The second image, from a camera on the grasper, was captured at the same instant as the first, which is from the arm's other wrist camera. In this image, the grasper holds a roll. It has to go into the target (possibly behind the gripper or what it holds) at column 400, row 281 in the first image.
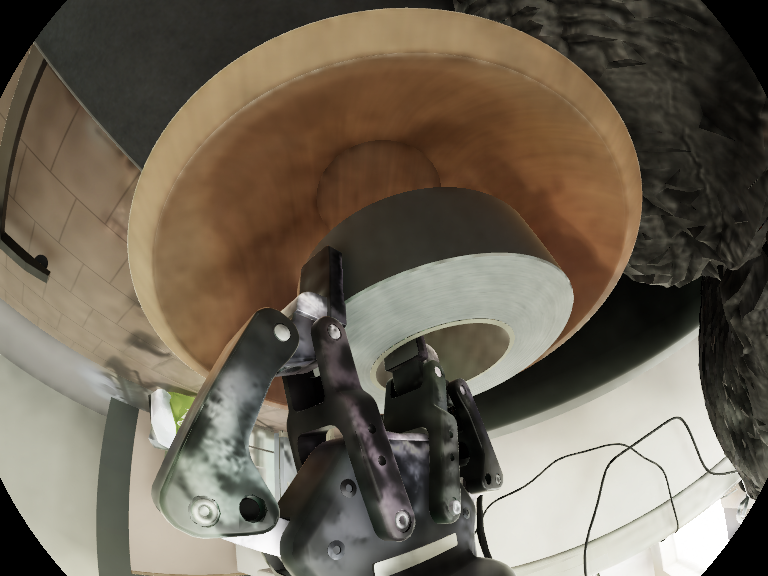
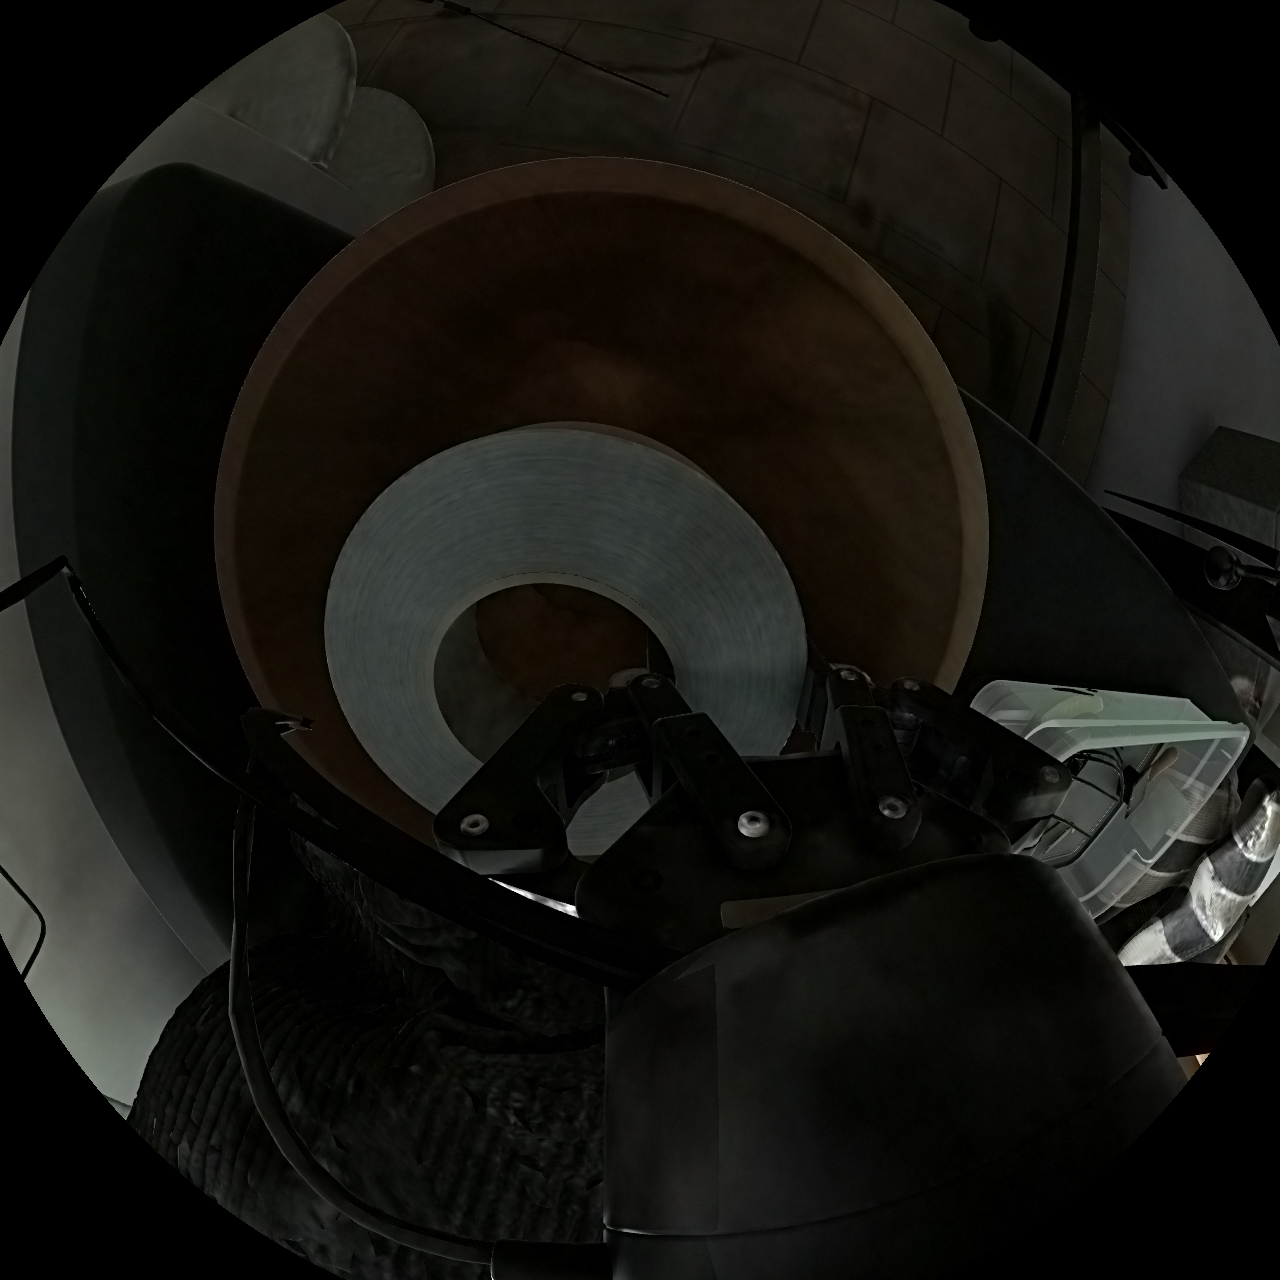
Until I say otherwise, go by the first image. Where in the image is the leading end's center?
(423, 297)
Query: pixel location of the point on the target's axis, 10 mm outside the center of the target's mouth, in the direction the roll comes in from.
(402, 292)
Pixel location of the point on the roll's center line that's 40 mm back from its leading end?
(440, 351)
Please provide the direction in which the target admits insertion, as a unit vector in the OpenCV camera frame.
[-0.14, -0.75, 0.64]
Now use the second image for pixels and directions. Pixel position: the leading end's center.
(569, 628)
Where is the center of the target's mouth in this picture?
(588, 587)
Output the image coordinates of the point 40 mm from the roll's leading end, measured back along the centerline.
(555, 685)
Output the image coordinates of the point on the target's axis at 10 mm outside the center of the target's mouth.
(586, 596)
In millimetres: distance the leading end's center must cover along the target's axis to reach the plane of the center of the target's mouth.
17.8 mm
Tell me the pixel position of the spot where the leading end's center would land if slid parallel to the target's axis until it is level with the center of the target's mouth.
(574, 610)
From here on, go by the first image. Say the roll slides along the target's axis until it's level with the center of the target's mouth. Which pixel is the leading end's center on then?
(417, 276)
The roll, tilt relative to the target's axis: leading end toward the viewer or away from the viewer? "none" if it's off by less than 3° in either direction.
none
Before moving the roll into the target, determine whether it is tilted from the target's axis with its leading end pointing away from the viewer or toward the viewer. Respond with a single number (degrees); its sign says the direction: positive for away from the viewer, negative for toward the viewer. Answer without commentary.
+1.1
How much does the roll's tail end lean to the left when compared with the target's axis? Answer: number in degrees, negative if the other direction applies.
-1.5
